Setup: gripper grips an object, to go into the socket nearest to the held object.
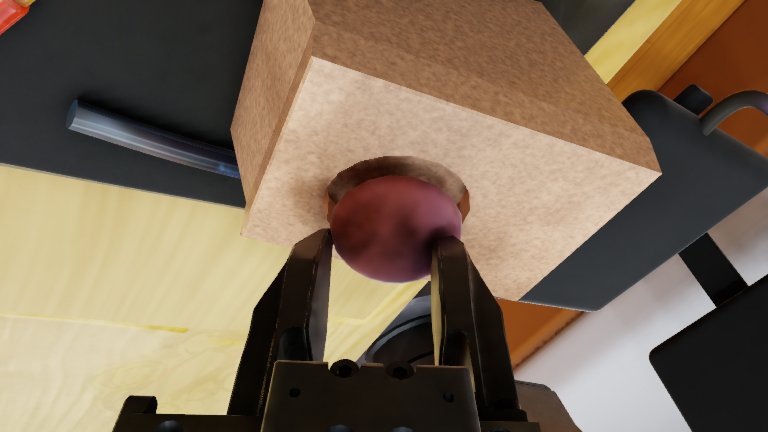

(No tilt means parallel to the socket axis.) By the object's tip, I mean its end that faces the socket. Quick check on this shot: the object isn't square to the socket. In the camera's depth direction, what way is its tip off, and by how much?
Away from the camera, 9°
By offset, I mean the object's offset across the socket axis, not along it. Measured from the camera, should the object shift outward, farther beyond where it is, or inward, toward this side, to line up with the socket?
Inward
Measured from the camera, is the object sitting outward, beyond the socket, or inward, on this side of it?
Outward
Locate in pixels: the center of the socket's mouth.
[396, 207]
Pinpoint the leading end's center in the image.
[396, 222]
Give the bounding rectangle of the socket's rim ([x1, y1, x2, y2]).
[322, 155, 469, 249]
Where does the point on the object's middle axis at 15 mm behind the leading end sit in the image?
[396, 258]
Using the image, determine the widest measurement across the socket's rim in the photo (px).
147 px
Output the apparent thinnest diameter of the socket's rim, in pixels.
94 px
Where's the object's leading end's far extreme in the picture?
[396, 266]
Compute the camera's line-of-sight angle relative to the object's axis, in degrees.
43°
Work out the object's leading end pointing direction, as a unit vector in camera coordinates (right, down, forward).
[0.01, -0.67, 0.74]
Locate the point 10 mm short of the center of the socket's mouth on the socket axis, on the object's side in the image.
[396, 233]
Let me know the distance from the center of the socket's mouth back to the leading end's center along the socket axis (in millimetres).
3.3 mm
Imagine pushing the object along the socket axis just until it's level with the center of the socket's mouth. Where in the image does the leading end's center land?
[396, 214]
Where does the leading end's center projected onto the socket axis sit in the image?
[396, 215]
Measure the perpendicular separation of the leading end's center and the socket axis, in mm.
3.4 mm
